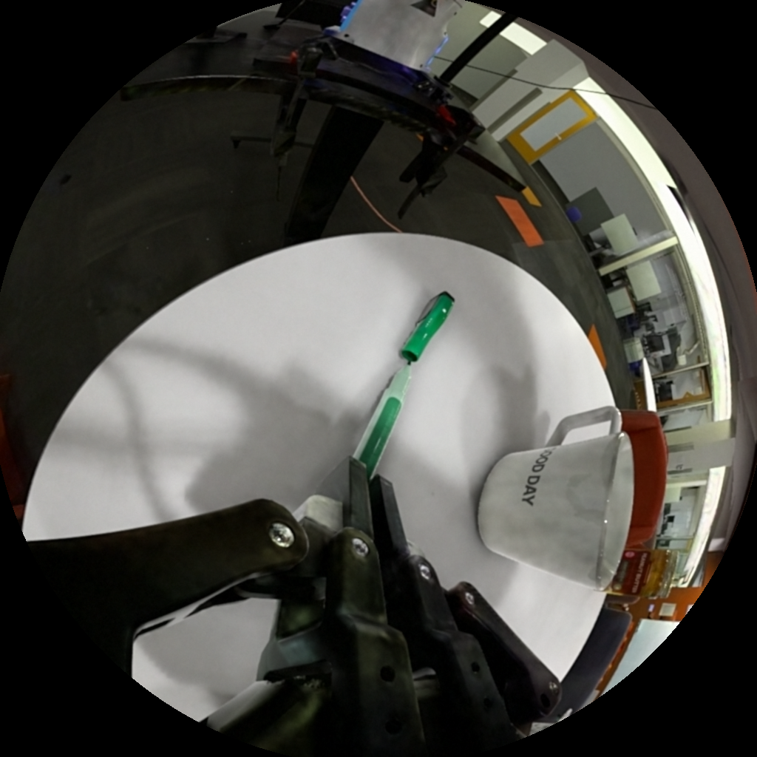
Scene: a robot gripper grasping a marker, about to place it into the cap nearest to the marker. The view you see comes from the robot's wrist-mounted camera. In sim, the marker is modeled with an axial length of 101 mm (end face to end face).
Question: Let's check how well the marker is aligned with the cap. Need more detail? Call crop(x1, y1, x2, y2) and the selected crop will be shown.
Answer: crop(360, 320, 460, 420)
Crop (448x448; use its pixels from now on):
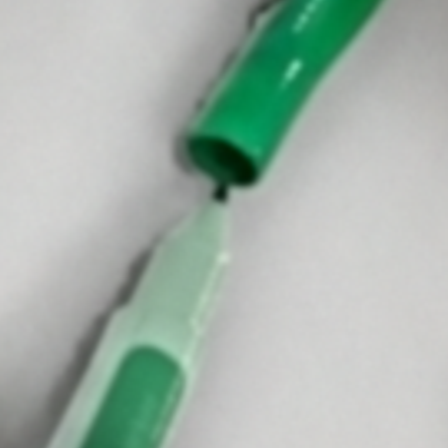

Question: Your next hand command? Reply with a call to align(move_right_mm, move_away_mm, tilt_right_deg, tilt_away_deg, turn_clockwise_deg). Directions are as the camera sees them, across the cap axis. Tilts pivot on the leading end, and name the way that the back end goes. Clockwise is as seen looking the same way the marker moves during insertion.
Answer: align(-1.7, -1.9, -5, 14, 0)
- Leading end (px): x=227, y=181
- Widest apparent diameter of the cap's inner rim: 76 px
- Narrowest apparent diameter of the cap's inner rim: 39 px
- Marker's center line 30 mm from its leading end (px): x=142, y=371
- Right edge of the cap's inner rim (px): x=255, y=180
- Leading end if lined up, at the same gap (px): x=219, y=167
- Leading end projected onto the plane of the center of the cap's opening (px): x=230, y=175
